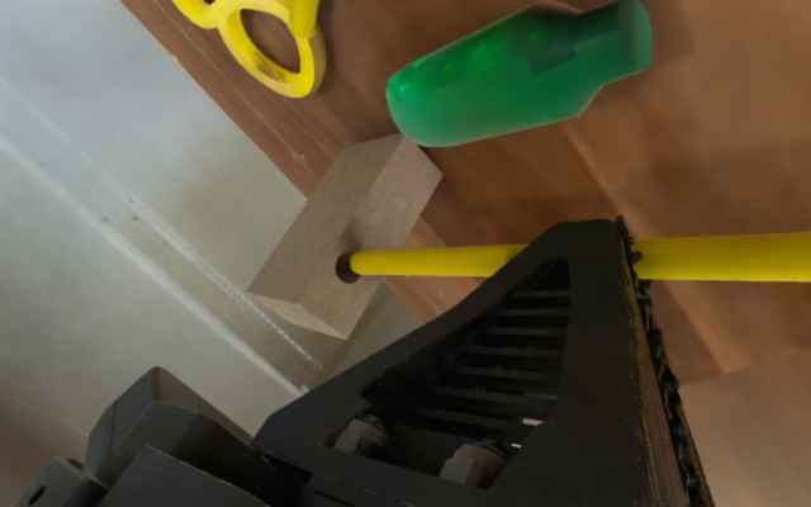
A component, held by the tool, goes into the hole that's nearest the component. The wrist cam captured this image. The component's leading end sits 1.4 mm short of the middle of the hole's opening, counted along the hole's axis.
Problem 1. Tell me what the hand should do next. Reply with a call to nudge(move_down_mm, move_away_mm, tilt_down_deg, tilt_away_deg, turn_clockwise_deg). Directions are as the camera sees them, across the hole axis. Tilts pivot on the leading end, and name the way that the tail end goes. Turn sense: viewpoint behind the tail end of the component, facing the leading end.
nudge(1.9, -1.9, 3, -3, 0)
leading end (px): (356, 262)
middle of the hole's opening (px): (349, 267)
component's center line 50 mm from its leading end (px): (465, 262)
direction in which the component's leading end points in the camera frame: [-0.66, 0.01, 0.75]
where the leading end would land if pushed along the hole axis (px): (354, 262)
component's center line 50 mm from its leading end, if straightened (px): (459, 271)
